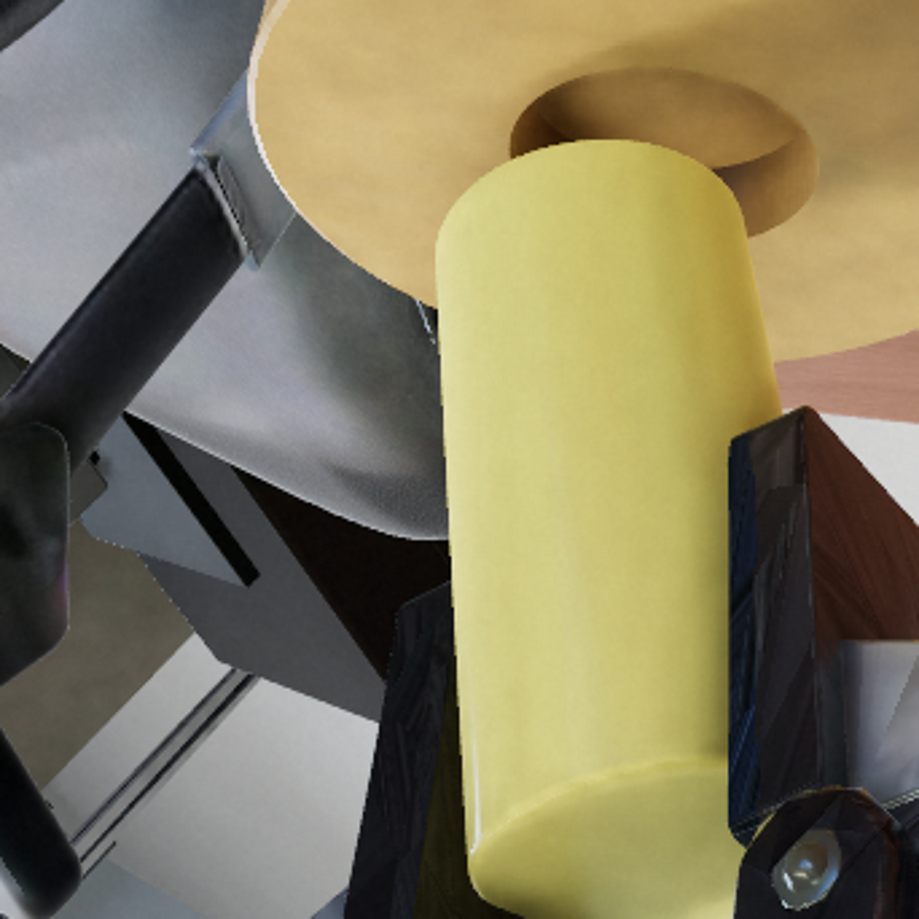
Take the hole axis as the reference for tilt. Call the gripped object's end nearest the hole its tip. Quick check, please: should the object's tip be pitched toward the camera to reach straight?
Yes
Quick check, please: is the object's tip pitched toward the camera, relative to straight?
No
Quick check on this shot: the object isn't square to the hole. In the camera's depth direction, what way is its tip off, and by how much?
Away from the camera, 9°
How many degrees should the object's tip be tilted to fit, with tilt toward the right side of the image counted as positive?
11°
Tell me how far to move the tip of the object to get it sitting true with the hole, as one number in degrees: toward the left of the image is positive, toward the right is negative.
-11°
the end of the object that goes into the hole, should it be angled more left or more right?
right
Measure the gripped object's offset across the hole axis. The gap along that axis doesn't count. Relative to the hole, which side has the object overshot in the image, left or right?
Left
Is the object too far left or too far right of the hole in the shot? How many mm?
Left, 6.3 mm
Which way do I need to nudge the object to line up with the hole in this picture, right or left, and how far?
Right, 6.3 mm
